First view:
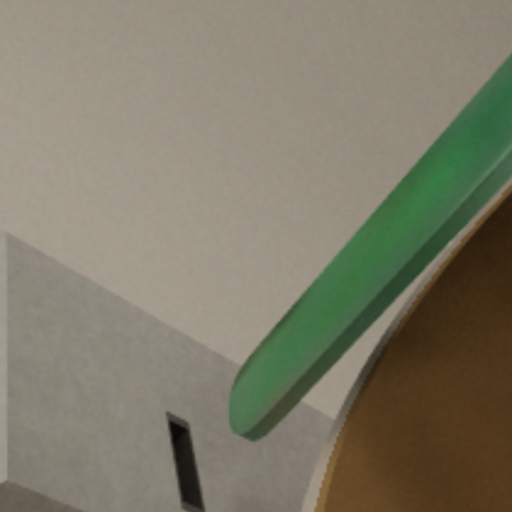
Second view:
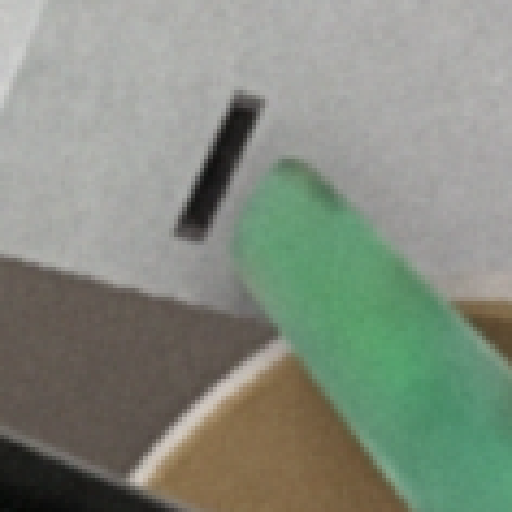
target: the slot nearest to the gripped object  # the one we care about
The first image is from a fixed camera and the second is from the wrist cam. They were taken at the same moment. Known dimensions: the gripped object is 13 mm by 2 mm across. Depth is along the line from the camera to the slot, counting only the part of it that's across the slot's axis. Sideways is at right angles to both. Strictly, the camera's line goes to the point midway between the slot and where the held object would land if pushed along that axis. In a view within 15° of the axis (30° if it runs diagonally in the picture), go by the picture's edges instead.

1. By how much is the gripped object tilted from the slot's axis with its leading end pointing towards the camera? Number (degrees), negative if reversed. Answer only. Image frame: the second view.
-5
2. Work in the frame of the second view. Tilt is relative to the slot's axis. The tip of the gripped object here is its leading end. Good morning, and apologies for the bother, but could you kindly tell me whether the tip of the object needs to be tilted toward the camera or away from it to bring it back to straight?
Toward
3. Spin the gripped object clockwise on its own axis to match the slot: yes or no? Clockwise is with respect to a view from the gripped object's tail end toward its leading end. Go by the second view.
no
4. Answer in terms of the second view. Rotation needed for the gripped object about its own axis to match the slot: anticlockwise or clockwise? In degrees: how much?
anticlockwise, 7°
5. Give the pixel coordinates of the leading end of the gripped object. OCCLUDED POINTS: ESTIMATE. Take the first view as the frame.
(235, 419)
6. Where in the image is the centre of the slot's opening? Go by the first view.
(185, 463)
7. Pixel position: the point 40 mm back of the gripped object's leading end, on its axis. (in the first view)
(466, 163)
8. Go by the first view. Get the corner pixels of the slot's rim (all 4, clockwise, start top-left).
(168, 419), (188, 429), (203, 510), (182, 501)
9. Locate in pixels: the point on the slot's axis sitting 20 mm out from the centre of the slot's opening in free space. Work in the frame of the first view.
(293, 362)
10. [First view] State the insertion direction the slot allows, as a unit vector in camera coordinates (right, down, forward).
[-0.65, 0.59, 0.48]
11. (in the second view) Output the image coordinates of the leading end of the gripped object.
(258, 199)
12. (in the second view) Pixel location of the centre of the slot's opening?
(219, 167)
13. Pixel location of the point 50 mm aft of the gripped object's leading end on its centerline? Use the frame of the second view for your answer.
(473, 452)
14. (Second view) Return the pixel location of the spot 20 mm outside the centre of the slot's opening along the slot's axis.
(300, 244)
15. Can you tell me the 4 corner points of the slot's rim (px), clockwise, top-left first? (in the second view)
(233, 103), (258, 111), (205, 230), (180, 223)
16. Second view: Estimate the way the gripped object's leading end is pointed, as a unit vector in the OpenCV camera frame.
[-0.29, -0.24, 0.93]
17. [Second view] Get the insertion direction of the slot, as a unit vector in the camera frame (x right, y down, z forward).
[-0.39, -0.26, 0.88]
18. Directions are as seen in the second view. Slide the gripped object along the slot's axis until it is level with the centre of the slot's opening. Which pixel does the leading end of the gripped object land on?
(223, 166)
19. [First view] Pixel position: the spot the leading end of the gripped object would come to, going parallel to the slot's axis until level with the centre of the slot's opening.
(188, 463)
